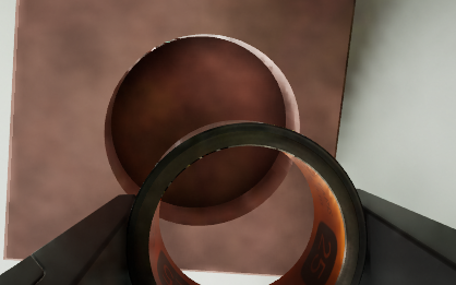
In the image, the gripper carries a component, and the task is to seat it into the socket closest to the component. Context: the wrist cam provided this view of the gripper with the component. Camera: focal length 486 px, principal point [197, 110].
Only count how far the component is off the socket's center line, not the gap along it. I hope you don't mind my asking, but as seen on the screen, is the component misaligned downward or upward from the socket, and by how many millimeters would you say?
Downward, 18.1 mm
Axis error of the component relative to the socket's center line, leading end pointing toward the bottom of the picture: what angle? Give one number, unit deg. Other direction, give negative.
7
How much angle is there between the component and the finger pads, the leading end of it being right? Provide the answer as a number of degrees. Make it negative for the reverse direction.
0
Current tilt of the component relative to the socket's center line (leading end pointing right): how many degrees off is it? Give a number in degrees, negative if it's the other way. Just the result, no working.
3
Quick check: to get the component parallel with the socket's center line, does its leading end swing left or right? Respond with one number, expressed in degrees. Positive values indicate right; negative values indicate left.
-3
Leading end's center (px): [236, 215]
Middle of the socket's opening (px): [203, 132]
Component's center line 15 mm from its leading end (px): [243, 230]
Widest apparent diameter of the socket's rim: 197 px
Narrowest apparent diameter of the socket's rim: 189 px
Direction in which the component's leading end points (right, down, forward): [-0.01, 0.00, 1.00]
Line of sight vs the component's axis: 13°
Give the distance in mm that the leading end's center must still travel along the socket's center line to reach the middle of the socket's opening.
Unclear from nearly end-on: probably 6 to 20 mm. A look from the side would help.
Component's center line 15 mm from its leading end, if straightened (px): [246, 238]
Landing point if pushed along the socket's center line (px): [229, 198]
